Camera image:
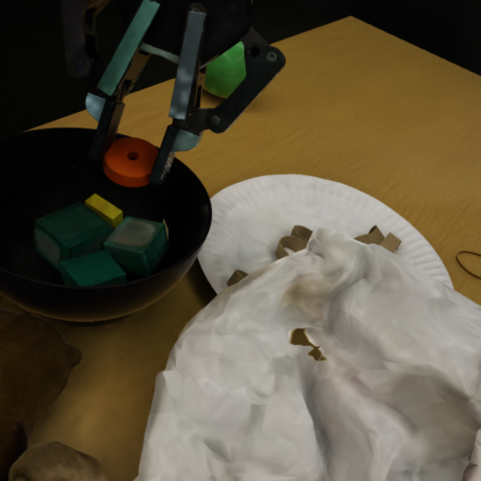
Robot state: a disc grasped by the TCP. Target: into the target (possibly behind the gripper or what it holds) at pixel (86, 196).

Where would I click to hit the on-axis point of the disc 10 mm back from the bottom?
[132, 156]
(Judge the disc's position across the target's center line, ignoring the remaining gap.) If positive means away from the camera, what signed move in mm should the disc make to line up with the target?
+3.9 mm
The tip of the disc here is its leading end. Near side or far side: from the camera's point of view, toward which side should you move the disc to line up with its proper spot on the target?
Far side
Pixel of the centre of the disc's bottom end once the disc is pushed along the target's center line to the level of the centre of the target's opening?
[125, 205]
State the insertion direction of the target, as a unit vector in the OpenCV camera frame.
[-0.24, 0.74, 0.63]
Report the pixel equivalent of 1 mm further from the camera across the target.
0.9
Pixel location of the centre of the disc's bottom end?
[131, 167]
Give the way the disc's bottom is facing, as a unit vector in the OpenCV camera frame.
[-0.22, 0.63, 0.75]
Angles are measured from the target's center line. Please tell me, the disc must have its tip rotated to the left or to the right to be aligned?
To the left.
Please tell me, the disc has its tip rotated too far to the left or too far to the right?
Too far to the right.
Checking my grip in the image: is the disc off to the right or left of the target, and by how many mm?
Right, 25.9 mm
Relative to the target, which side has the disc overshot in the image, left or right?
Right
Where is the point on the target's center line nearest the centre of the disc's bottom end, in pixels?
[90, 158]
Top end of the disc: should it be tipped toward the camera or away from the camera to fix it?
away
